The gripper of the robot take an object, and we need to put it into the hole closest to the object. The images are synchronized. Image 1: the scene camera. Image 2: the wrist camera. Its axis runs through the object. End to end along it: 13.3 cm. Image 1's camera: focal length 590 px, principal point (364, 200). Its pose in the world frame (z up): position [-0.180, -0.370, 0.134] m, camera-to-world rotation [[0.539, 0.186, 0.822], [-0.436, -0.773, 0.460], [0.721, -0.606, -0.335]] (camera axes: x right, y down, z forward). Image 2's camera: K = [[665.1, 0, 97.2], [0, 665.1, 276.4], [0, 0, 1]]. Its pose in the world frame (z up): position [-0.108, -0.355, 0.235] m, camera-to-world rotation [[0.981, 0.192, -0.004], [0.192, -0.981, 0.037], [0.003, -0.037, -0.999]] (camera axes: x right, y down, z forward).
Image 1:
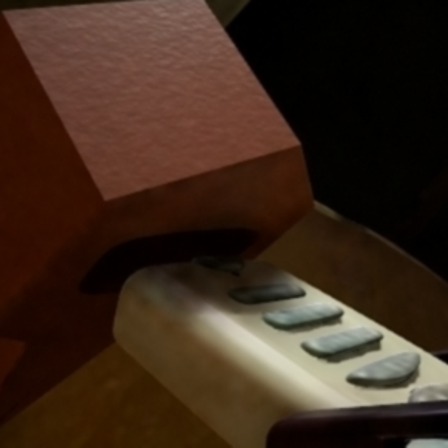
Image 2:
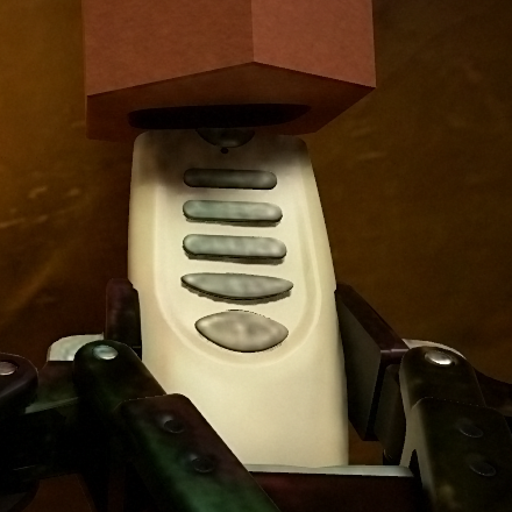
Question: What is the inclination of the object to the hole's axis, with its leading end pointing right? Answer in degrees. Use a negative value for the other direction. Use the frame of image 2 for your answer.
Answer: -1

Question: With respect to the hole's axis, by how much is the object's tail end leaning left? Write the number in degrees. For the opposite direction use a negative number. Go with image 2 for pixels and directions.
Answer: -1

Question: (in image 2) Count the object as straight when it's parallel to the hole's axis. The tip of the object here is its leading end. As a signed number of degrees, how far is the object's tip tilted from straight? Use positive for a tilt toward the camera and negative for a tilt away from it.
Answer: -29°

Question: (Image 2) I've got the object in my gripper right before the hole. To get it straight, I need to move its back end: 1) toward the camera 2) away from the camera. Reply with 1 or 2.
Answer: 2
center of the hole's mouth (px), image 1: (178, 259)
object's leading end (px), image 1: (196, 295)
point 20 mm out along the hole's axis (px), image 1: (218, 330)
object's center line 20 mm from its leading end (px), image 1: (256, 338)
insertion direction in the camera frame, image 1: [-0.55, -0.80, 0.26]
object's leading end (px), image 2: (216, 152)
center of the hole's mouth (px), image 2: (215, 117)
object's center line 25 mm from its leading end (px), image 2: (222, 223)
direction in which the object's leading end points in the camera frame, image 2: [0.03, -0.86, 0.51]
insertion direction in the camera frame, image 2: [-0.03, -1.00, 0.04]
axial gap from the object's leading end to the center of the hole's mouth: 0.010 m
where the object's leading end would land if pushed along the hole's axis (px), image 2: (215, 118)
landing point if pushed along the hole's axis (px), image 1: (176, 261)
